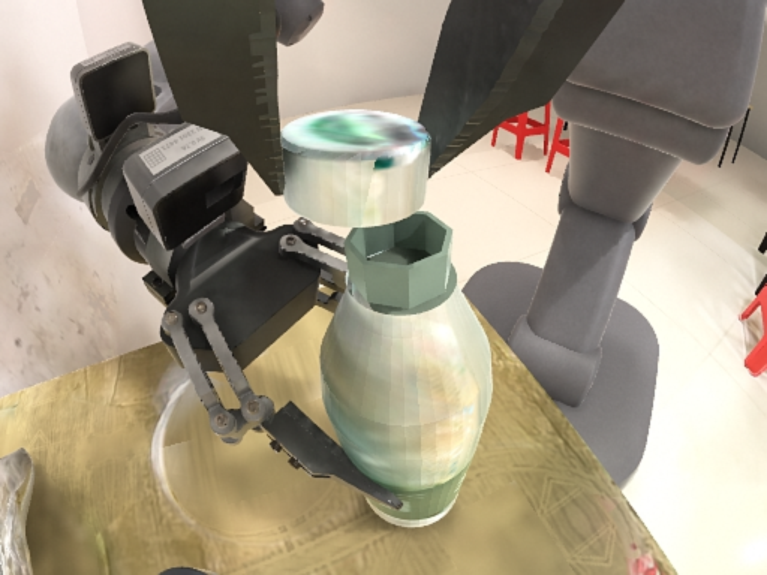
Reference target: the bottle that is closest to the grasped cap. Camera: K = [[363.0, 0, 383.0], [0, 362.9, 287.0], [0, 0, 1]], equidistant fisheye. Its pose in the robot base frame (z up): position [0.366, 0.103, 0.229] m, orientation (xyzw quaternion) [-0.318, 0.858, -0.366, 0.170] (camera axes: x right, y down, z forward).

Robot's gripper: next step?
Tilt the grasped cap's back end 6 degrees left, pivoting on its bottom. Move the grasped cap 9.0 mm right and 1.4 mm toward the camera. Then slide it straight on.
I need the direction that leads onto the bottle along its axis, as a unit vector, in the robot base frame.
[0.00, 0.00, -1.00]
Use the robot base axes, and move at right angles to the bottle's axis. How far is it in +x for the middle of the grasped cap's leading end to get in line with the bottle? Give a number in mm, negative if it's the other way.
-7.4
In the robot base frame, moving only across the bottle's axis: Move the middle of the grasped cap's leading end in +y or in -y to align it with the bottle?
-y
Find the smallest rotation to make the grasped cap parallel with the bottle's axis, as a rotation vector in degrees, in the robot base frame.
[-4, 4, 0]
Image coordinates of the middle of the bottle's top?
(399, 235)
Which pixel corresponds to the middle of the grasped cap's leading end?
(354, 191)
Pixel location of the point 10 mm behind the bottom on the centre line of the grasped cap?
(354, 148)
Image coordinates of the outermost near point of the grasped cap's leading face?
(353, 230)
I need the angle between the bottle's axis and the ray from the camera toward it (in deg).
56
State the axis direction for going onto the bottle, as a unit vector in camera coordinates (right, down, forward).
[0.06, 0.74, 0.67]
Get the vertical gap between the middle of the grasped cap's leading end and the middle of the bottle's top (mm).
11.2
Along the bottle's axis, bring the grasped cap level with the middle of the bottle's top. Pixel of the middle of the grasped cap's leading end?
(359, 234)
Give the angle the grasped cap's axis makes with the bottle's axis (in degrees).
6
